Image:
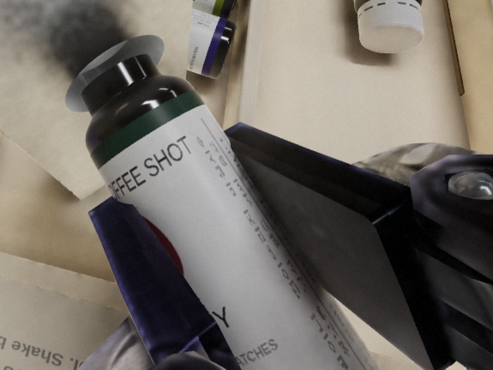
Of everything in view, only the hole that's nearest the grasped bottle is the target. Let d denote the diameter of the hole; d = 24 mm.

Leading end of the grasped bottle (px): (116,77)
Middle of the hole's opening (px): (116,75)
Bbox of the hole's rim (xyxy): [65, 34, 164, 112]
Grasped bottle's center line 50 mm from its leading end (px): (269,333)
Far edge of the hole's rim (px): (128,92)
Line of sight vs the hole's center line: 66°
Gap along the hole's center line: 0.17 cm
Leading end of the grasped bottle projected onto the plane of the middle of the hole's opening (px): (111,70)
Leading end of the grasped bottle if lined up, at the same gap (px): (121,81)
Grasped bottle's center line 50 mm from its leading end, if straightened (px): (296,337)

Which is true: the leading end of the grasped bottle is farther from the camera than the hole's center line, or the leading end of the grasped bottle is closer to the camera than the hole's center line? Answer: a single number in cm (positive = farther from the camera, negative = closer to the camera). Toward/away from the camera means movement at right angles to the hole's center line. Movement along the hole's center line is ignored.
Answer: -0.34

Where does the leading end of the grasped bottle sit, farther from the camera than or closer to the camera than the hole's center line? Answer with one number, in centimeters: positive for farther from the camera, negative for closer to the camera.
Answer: -0.34

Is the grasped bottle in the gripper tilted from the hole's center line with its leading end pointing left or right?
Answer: Right

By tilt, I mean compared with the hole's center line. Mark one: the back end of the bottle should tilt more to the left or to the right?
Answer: right

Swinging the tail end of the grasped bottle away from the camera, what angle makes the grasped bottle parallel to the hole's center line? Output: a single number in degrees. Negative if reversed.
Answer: -9

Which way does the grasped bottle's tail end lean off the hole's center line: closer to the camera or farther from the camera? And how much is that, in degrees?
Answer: Farther, 9°
